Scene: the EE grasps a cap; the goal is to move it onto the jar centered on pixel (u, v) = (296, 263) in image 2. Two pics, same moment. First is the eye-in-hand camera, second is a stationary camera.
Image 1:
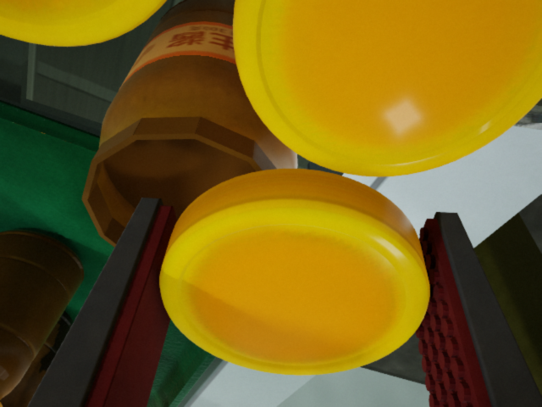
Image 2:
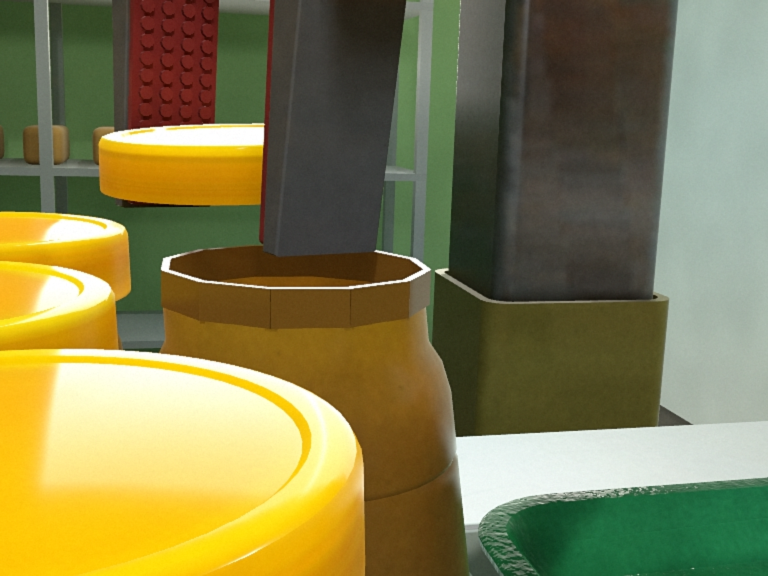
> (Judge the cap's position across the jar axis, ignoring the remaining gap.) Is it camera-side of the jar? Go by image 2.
No.

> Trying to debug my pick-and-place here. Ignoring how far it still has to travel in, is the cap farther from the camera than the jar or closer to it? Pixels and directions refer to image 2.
Farther

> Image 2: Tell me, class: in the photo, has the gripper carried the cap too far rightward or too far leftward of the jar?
It has carried it too far leftward.

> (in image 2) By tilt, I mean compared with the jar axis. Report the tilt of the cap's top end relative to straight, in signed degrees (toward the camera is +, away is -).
+3°

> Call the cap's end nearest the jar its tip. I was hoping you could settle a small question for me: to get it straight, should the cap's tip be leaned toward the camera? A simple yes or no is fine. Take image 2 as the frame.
Yes

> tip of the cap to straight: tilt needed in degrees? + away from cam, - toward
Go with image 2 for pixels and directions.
-3°

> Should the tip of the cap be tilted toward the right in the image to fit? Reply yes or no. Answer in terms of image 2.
no

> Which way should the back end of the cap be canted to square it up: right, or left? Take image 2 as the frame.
It should be canted right.

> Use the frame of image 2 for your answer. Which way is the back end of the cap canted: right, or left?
It's canted left.
